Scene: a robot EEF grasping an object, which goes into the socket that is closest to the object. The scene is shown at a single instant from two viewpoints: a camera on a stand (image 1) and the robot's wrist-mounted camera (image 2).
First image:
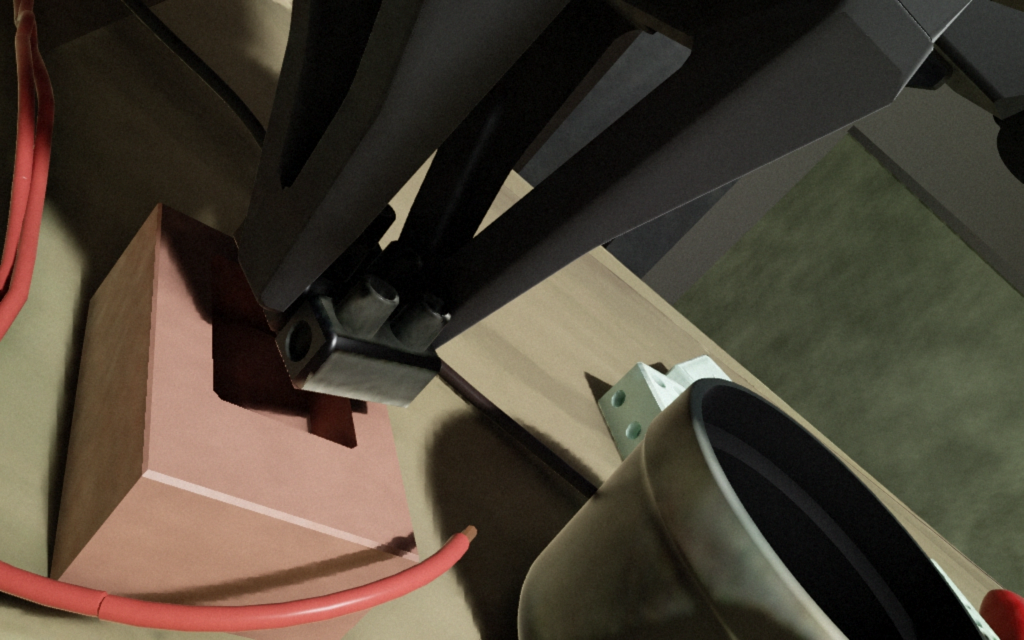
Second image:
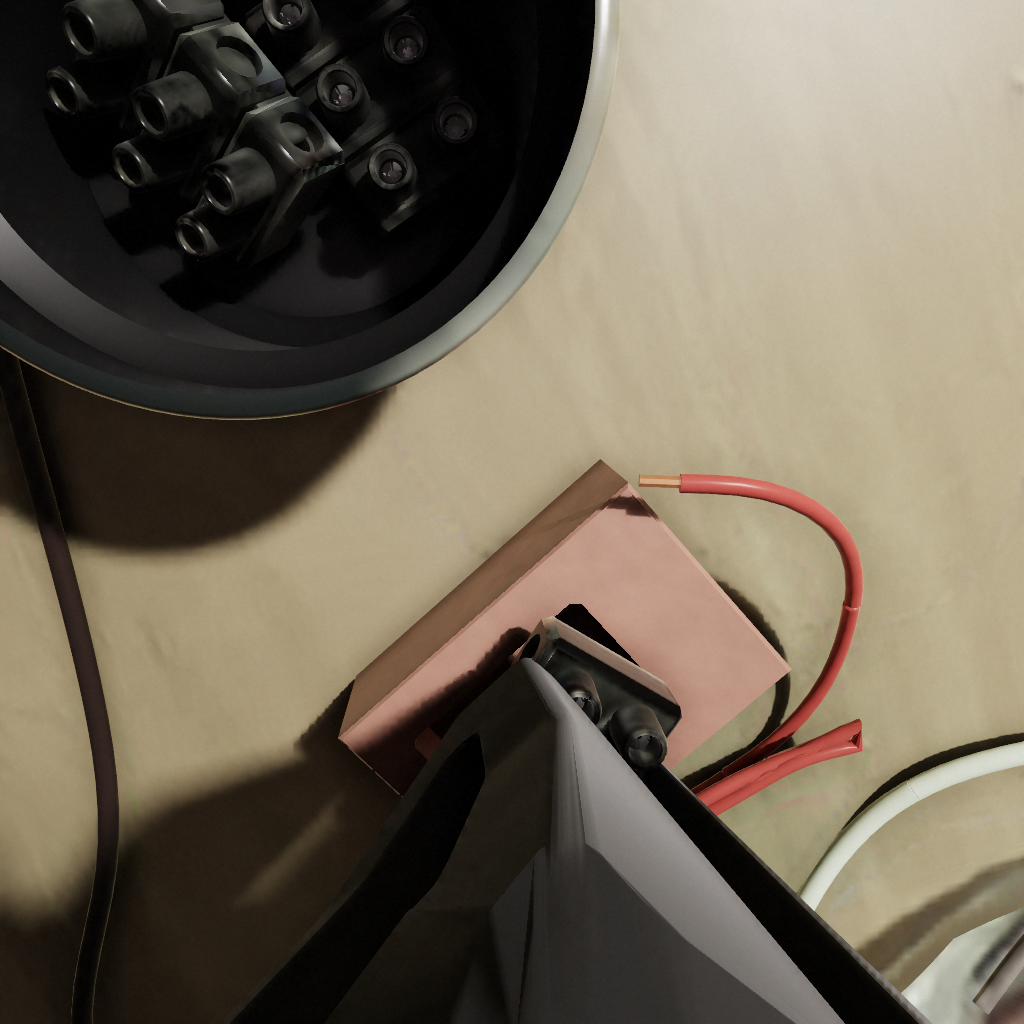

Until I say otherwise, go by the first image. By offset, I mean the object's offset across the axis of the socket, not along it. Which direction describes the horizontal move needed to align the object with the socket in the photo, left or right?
Left
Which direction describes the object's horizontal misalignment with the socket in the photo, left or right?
Right
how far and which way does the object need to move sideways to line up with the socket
1.7 mm left
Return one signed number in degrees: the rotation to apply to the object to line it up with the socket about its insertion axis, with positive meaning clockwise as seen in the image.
16
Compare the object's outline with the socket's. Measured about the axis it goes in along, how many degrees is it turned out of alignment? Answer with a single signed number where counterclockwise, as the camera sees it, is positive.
+16 degrees
